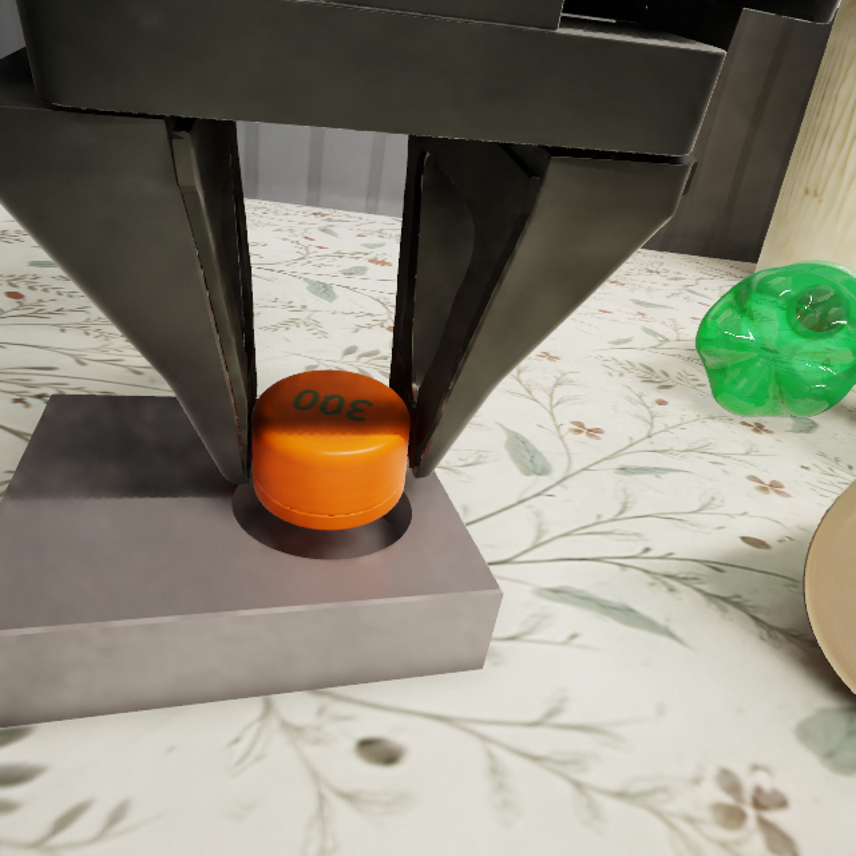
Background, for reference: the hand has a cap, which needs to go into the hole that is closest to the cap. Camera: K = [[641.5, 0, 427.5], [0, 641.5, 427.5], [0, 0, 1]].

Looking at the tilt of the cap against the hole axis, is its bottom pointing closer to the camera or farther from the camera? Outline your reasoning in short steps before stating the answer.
If it were straight, the cap would be seen about 58° from end-on
It's seen about 49° from end-on
Its tail end leans 58 - 49 = 9° closer to the camera, so its bottom points farther from the camera
Answer: farther
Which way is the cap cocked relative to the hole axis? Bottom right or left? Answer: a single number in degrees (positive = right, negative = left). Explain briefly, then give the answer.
Bottom at [330, 477]
10 mm back along its center line: [331, 438]
If it were straight, that would be at [334, 434]
The difference has a component of 2.8 px left
At about 5.17 px/mm, that's 2.8 / 5.17 = 0.5 mm
Its tail end leans asin(0.5 / 10) = 3° that way, so its bottom points right
Answer: 3
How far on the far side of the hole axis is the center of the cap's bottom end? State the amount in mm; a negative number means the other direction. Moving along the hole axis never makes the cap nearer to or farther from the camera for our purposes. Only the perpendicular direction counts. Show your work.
Bottom at [330, 477], hole at [324, 502]
Gap along the axis ≈ 5.0 mm
Pushed straight in, it lands at [327, 497]
Its miss has a component of 5.2 px farther from the camera
Scale that way ≈ 2.73 px/mm
Offset = 5.2 / 2.73 = 1.9 mm
Answer: 1.9
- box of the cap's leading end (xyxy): [253, 432, 403, 531]
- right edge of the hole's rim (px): [411, 510]
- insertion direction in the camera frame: [-0.16, 0.88, 0.44]
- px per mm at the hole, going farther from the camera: 2.8
